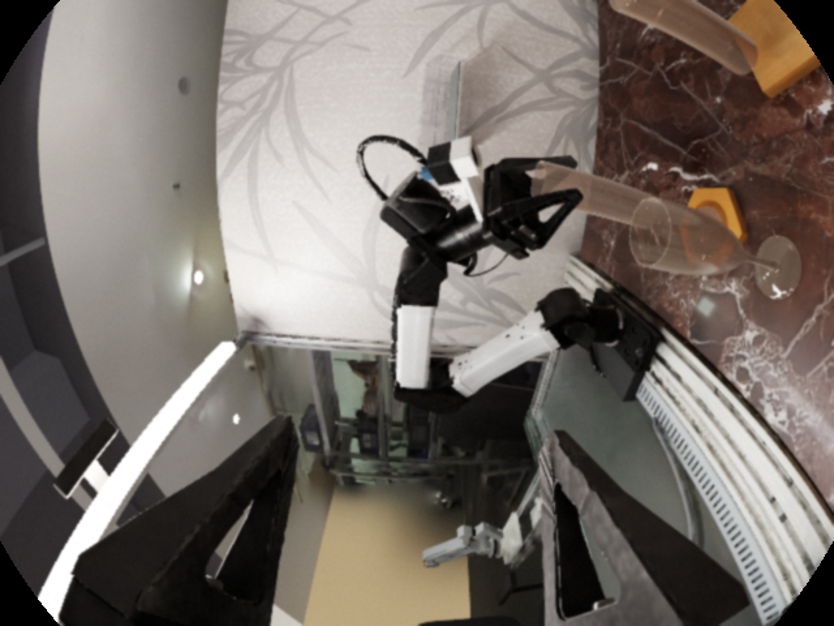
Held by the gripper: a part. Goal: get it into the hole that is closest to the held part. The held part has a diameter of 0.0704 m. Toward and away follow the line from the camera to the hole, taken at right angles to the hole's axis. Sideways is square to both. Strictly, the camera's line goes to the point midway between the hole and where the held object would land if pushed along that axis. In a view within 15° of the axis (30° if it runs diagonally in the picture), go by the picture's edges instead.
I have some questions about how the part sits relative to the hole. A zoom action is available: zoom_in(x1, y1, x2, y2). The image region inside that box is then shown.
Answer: zoom_in(580, 140, 800, 360)
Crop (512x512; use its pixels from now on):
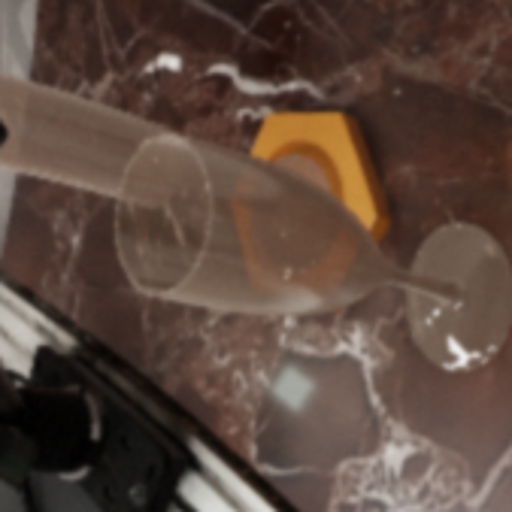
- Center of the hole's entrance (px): [296, 205]
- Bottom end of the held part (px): [289, 216]
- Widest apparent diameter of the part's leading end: 125 px
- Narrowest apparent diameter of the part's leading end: 84 px
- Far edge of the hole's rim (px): [254, 193]
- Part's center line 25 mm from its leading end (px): [262, 205]
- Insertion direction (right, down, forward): [1.00, 0.05, -0.01]
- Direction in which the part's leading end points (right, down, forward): [0.99, 0.13, -0.01]
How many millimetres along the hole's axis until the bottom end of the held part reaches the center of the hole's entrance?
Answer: Hard to tell at this size: about 0 to 42 mm. A closer look would help.
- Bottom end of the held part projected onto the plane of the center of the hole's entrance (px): [295, 218]
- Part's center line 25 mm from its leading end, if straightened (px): [262, 208]
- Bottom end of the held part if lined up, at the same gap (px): [290, 203]
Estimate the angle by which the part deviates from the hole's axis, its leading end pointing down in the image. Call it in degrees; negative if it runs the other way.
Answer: 4
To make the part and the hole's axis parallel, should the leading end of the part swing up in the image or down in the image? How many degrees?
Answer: Up, 4 deg
